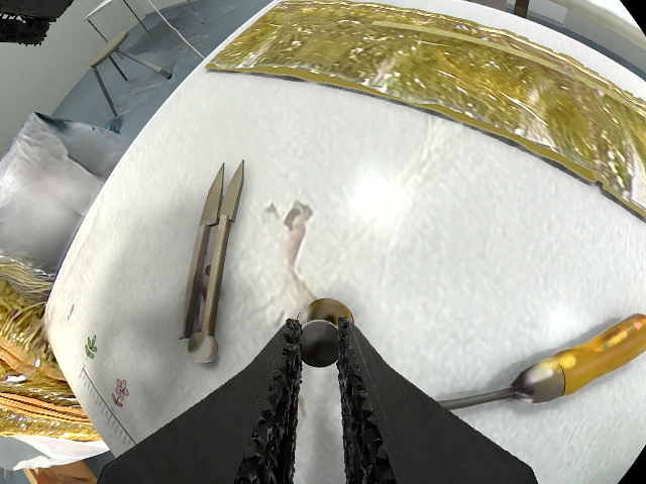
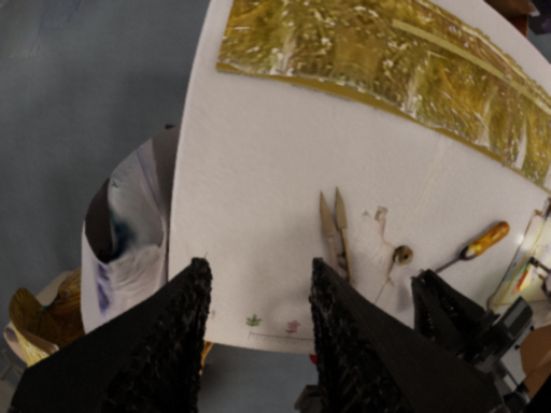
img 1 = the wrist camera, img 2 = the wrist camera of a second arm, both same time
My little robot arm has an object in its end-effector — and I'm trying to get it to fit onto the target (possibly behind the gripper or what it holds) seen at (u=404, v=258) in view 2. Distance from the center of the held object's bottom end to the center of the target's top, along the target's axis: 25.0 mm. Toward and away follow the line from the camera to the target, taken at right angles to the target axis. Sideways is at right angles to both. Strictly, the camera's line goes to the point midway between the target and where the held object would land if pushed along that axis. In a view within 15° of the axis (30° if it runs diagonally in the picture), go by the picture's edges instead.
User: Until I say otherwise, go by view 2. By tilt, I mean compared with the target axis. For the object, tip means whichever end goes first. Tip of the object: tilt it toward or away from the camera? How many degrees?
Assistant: Away, 19°
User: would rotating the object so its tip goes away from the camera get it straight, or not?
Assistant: yes
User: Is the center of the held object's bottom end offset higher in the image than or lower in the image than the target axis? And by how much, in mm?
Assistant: Lower, 1.1 mm
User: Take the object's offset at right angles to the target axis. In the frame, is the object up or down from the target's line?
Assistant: It's down from the line in the frame.
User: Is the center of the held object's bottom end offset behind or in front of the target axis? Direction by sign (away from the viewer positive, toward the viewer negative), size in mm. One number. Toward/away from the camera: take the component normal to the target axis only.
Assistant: 9.0
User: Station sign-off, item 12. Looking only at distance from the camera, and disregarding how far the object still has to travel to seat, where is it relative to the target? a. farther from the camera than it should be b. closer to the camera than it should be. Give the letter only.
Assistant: a
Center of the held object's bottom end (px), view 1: [319, 342]
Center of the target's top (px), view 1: [325, 323]
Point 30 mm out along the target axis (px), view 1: [306, 318]
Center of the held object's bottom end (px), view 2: [417, 275]
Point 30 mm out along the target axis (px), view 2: [417, 272]
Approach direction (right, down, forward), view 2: [-0.04, -0.34, 0.94]
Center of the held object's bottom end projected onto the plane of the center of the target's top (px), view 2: [407, 263]
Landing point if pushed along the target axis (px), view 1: [333, 342]
